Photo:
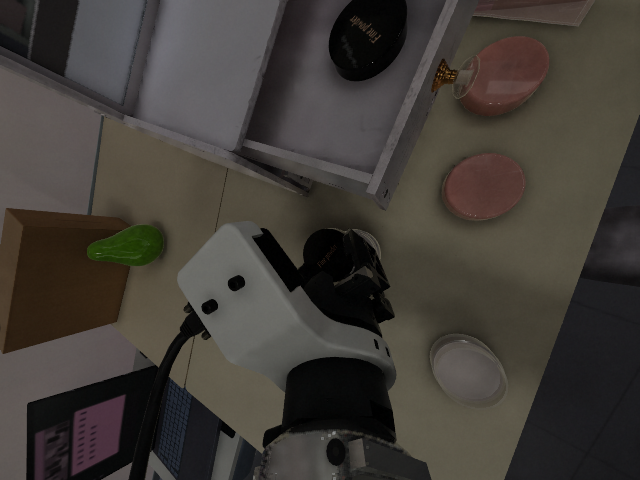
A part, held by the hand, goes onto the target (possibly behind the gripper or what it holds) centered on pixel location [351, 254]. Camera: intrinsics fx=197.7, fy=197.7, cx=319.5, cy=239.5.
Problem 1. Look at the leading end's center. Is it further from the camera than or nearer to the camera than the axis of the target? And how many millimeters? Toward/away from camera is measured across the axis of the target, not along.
Further, 18.6 mm
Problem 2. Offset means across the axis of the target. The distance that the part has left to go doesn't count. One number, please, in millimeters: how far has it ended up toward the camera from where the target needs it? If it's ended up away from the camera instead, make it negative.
-18.6 mm
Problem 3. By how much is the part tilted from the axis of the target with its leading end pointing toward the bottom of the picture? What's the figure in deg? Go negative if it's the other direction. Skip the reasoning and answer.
-6.5
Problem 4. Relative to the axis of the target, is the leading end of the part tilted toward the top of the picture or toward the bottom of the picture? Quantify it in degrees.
Up, 6.5 degrees
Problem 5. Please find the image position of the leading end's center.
[331, 253]
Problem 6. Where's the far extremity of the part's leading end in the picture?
[308, 258]
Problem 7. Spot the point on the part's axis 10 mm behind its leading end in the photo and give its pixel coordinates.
[328, 255]
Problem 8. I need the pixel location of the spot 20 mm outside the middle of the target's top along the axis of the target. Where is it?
[346, 256]
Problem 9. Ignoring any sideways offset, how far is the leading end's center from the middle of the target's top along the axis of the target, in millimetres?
Unclear when looking along the axis: probably 0 to 20 mm. A side view would help.
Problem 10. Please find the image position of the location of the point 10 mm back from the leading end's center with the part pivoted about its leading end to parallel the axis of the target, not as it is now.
[327, 254]
